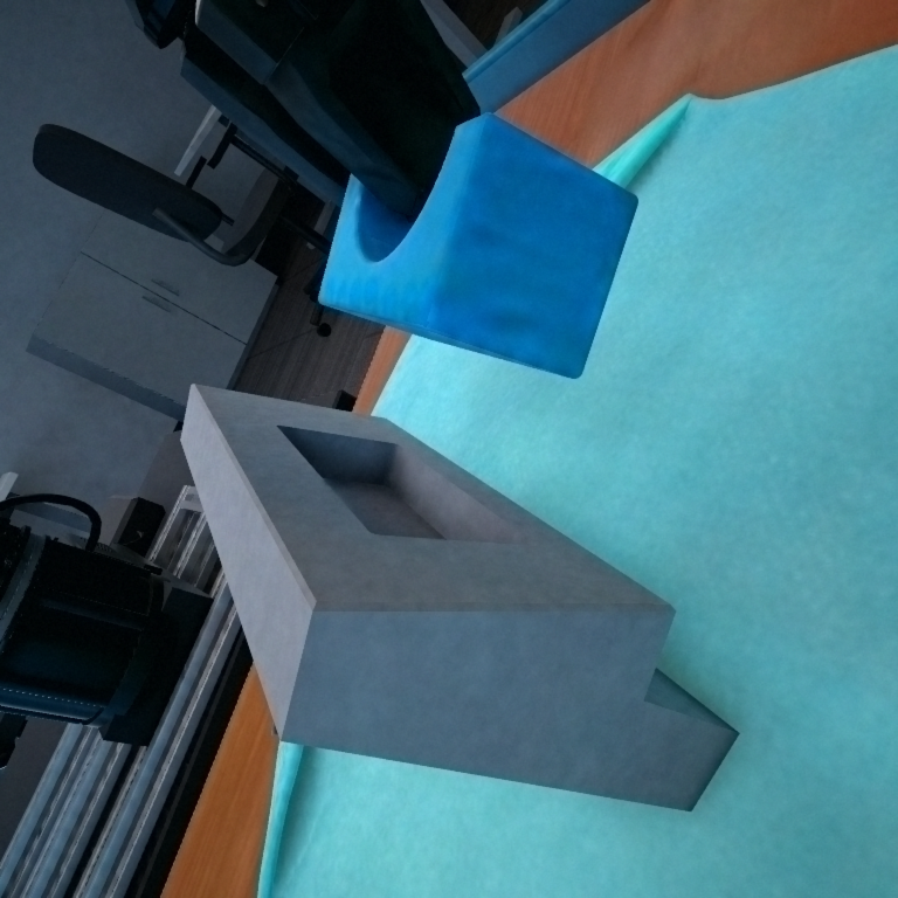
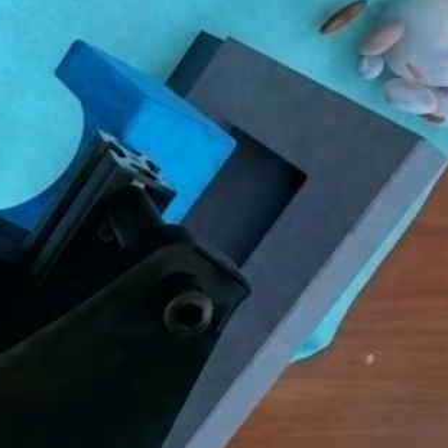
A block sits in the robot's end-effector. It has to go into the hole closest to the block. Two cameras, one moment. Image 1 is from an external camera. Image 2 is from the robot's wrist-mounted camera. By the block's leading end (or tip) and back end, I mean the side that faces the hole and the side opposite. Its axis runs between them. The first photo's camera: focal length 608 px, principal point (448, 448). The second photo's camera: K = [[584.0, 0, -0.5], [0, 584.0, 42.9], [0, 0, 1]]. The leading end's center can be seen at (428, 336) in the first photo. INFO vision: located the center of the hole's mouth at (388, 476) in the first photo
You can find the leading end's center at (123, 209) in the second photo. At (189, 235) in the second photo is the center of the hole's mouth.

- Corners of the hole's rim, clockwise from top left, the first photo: (275, 424), (397, 443), (540, 546), (371, 534)
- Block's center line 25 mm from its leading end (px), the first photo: (467, 203)
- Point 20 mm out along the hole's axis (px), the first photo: (413, 378)
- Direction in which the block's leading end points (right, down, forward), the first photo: [-0.30, 0.94, 0.14]
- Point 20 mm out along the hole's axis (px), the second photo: (144, 219)
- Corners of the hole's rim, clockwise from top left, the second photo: (214, 111), (309, 175), (162, 374), (93, 283)
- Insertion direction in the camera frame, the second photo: [0.74, 0.38, 0.56]
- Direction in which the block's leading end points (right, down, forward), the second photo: [0.77, 0.38, 0.52]
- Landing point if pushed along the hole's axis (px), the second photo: (190, 232)
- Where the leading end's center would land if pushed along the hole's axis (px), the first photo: (391, 477)
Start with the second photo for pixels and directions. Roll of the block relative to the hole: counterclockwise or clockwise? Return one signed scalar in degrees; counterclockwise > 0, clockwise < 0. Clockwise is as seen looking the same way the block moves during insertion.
-2
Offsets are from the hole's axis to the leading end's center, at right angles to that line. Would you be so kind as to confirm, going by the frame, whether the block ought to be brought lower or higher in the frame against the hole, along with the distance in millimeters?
Lower, 0.7 mm
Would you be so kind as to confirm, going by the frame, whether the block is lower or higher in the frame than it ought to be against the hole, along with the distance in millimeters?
Higher, 0.7 mm
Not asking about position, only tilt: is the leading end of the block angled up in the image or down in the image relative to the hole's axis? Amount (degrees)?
0 deg
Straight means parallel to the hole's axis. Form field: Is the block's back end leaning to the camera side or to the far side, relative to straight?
The back end leans 3° to the far side.
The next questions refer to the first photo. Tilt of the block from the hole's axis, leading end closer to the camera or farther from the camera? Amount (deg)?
Closer, 2 deg
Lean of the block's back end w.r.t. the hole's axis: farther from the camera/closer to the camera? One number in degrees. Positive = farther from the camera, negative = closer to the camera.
2
